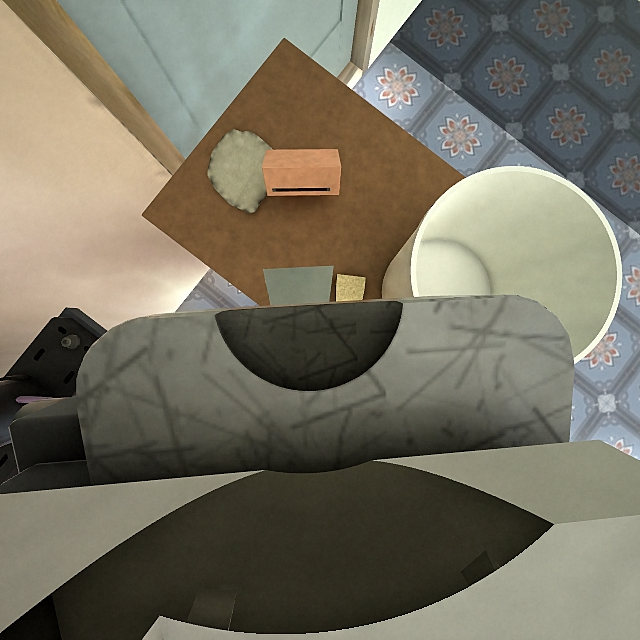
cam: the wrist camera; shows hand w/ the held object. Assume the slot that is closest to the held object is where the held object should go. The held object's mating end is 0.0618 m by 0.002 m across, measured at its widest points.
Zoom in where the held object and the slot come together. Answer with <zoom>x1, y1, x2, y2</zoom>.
<zoom>210, 140, 400, 330</zoom>
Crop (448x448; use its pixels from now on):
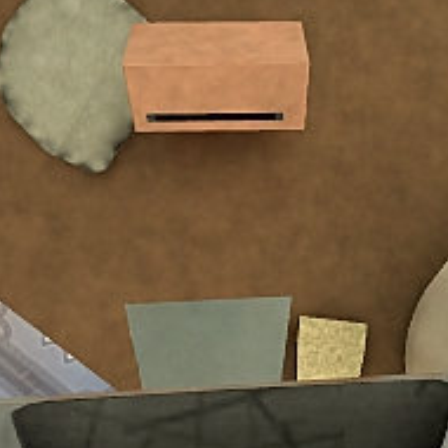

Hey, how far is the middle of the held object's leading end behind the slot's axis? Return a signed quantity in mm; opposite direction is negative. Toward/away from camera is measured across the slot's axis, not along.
0.6

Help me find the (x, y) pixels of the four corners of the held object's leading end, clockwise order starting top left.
(124, 303), (290, 295), (290, 299), (126, 307)

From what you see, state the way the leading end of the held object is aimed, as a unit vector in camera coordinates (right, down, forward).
[-0.09, -0.87, 0.49]

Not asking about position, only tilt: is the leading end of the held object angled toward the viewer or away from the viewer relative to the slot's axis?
toward

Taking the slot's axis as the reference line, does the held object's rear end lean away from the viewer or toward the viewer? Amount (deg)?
away, 3.3°

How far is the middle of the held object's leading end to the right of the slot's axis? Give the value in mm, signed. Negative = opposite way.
-0.2

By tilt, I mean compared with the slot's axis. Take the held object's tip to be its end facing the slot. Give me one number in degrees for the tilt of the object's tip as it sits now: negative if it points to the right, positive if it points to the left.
+3.3°

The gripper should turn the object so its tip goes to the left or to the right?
So the tip goes to the right.

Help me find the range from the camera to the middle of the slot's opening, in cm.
30.3 cm

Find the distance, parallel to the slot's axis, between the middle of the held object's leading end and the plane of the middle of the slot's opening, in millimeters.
Unclear from this far: about 128 to 159 mm. A closer look would help.

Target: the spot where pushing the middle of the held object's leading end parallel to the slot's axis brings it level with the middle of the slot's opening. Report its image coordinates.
(214, 118)

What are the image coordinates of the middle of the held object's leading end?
(208, 301)

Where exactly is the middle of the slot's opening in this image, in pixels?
(215, 117)
